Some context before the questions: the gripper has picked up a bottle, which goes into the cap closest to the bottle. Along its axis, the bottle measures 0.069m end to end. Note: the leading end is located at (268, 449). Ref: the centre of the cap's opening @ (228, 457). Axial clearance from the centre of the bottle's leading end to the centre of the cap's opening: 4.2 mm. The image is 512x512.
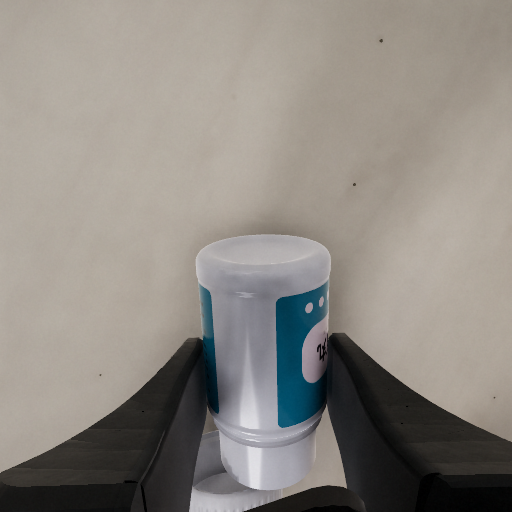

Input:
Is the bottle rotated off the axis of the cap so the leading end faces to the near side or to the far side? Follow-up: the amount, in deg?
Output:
far side, 10°
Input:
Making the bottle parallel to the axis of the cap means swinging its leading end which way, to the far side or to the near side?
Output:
near side
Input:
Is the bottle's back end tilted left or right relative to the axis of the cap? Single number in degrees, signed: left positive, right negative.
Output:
1
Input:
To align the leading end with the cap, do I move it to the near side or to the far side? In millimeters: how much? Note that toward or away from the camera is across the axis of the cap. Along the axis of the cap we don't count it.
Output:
far side, 3.4 mm
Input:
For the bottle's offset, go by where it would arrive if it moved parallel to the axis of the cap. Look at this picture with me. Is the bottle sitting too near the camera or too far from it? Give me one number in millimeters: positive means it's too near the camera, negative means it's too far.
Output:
+3.4 mm
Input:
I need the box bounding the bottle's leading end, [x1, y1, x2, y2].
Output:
[221, 417, 315, 490]
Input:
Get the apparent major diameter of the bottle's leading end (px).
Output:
95 px
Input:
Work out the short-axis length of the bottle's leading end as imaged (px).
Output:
72 px
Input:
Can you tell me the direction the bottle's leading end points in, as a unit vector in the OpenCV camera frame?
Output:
[0.03, 0.96, 0.28]
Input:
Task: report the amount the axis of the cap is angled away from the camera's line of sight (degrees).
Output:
57°
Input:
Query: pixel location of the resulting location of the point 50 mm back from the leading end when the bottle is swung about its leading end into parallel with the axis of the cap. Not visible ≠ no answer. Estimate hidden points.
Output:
(264, 299)
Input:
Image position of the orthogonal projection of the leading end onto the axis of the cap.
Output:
(227, 445)
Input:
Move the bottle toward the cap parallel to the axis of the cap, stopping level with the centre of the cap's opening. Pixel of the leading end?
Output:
(268, 461)
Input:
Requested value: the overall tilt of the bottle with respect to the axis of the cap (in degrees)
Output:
10°
